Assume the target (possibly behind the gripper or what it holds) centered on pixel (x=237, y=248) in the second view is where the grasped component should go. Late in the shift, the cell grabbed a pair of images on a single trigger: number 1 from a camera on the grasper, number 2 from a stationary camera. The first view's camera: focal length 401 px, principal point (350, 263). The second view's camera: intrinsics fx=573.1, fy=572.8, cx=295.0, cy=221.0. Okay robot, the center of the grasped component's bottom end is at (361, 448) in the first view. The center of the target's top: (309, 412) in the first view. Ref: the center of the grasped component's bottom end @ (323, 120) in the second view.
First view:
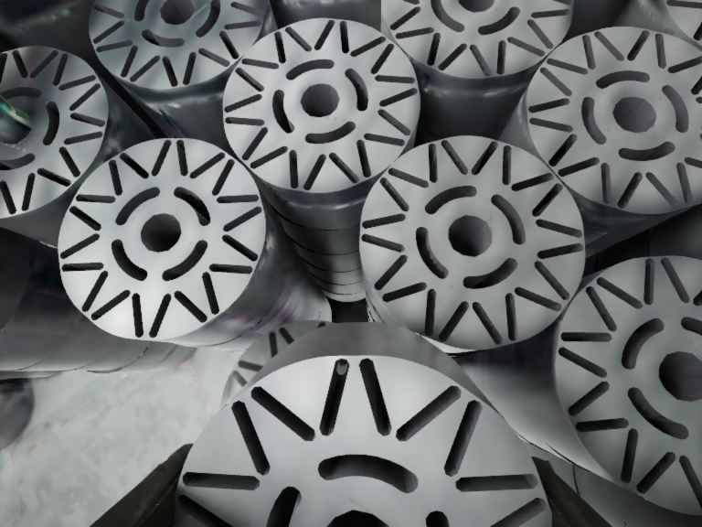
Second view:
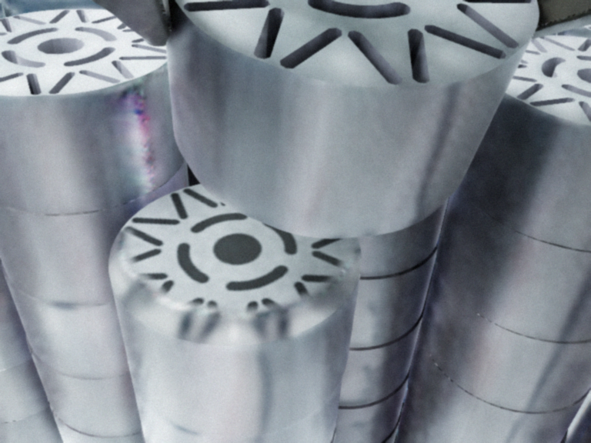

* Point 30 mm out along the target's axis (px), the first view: (295, 423)
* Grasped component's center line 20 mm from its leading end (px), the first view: (360, 487)
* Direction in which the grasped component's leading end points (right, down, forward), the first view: [0.05, -0.01, 1.00]
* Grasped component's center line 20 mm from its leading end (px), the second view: (335, 53)
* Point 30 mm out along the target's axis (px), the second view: (234, 163)
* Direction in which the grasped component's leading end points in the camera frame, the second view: [-0.10, 0.61, 0.78]
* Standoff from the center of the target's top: 43.6 mm
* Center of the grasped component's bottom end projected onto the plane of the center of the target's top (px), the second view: (313, 250)
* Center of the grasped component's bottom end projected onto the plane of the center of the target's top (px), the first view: (365, 425)
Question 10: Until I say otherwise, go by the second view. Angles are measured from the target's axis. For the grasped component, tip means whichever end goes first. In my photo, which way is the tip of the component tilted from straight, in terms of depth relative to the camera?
Away from the camera
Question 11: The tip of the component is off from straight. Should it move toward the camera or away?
toward
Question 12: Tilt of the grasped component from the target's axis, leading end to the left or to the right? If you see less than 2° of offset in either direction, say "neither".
Left
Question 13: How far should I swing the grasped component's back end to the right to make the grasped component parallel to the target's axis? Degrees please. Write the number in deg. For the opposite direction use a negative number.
-3
